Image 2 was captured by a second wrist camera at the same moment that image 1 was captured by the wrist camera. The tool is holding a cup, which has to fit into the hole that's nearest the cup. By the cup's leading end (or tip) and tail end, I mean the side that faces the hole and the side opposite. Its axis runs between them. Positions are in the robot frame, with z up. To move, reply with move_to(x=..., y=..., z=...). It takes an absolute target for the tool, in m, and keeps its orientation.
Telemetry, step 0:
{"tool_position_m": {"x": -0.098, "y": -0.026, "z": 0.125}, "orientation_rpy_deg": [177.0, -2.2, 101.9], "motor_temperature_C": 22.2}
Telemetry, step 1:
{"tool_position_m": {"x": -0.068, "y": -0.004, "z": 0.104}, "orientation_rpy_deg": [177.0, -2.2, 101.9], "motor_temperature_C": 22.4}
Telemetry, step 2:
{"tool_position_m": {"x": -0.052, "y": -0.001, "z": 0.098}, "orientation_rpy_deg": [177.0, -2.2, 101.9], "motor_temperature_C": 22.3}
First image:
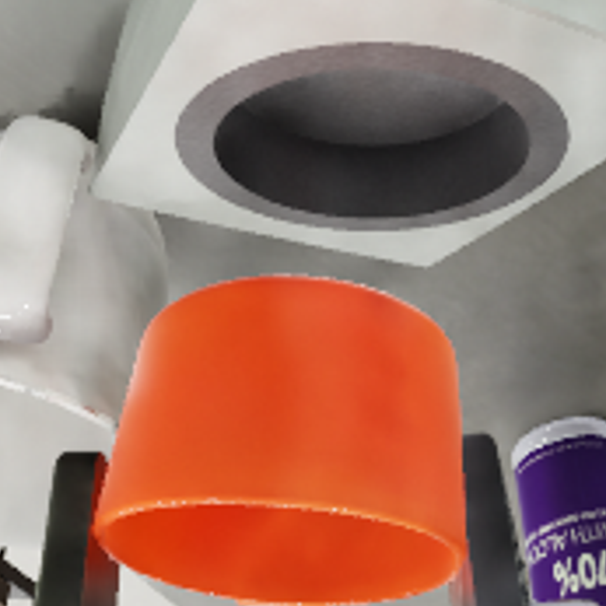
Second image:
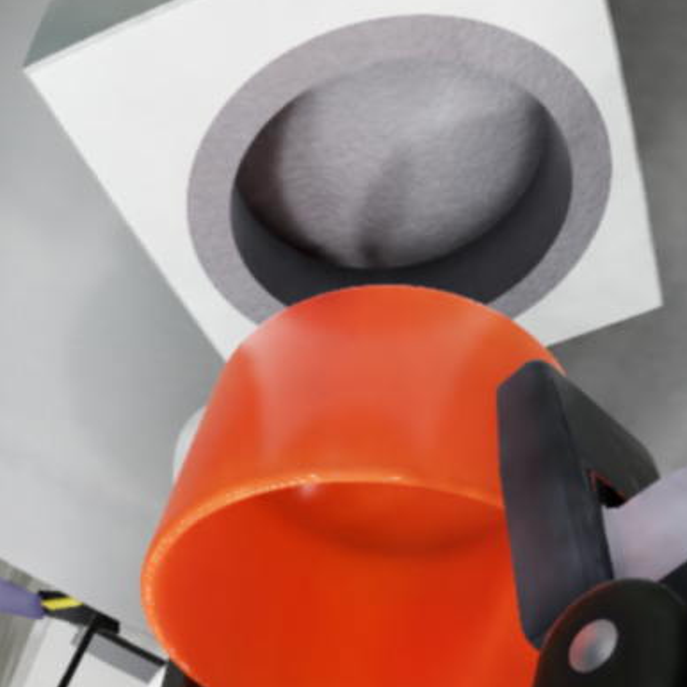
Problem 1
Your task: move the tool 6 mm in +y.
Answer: move_to(x=-0.052, y=0.005, z=0.098)
